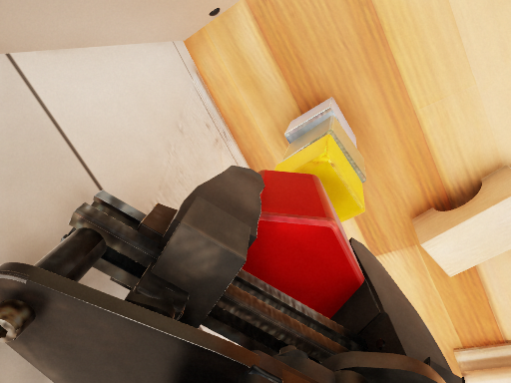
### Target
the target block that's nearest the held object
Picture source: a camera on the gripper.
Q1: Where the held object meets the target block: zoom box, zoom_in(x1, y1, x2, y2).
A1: zoom_in(160, 110, 390, 340)
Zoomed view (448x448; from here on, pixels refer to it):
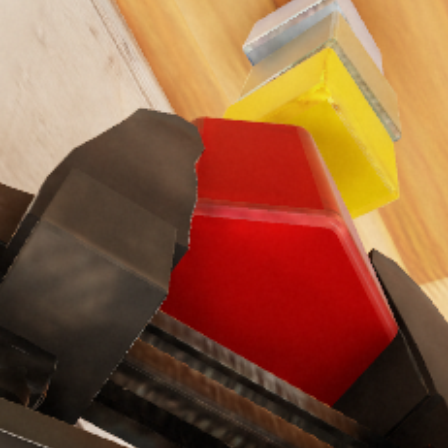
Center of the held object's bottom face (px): [240, 210]
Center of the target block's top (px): [299, 178]
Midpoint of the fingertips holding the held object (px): [246, 242]
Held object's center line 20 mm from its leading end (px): [242, 258]
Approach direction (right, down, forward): [0.24, -0.43, 0.87]
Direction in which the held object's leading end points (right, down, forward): [0.06, -0.34, 0.94]
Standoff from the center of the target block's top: 8.5 mm
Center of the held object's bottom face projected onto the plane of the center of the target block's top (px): [247, 189]
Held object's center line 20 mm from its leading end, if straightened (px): [221, 268]
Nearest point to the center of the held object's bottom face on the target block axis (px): [295, 198]
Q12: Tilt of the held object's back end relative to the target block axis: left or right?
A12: Right
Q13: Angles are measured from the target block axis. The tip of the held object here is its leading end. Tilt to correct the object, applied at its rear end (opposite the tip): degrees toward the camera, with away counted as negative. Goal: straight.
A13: -8°
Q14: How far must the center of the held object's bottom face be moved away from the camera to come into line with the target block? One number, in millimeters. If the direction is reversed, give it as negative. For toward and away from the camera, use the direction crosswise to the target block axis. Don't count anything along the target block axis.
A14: -5.7
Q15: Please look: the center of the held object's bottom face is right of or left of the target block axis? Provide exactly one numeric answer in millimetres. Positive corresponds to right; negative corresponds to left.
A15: -9.9
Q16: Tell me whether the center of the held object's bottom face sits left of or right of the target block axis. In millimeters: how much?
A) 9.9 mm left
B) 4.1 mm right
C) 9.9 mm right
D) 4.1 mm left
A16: A
